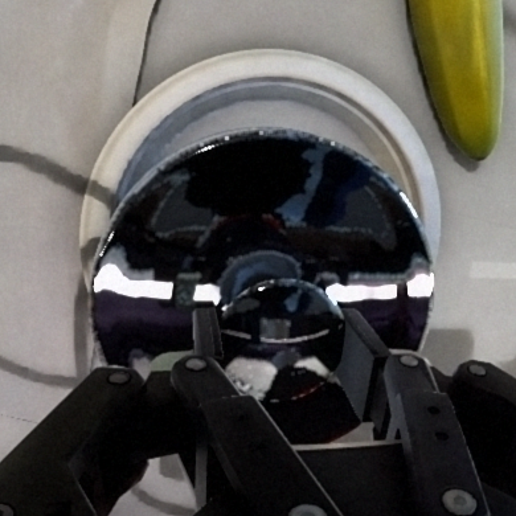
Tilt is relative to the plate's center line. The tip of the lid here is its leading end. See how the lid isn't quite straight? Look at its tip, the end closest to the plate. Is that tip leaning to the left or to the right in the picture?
Right
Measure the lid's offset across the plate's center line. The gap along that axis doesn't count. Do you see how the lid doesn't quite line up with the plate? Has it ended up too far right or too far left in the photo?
It's ended up too far left.
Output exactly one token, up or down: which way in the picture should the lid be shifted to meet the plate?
up
